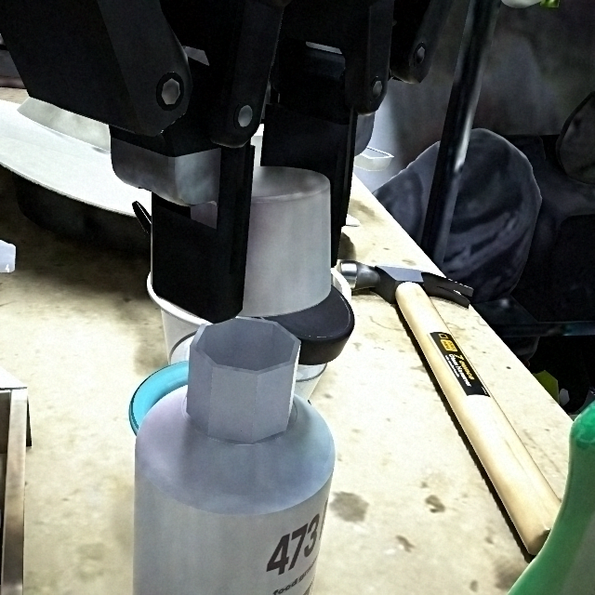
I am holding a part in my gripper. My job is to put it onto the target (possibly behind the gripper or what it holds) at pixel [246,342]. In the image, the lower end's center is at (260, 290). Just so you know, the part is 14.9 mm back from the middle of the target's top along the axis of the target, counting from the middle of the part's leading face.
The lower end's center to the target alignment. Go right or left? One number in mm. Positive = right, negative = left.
-2
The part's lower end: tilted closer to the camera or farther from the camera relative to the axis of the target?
closer
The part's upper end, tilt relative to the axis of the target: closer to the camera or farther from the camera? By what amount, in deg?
6.1° farther
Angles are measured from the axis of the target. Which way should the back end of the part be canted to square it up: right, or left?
It should be canted right.
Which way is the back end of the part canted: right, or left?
It's canted left.
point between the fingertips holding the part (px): (248, 284)
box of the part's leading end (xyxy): [189, 267, 330, 317]
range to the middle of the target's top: 17.9 cm
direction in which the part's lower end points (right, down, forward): [0.02, 0.93, 0.36]
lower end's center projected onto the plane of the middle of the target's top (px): (254, 345)
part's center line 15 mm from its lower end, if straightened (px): (266, 229)
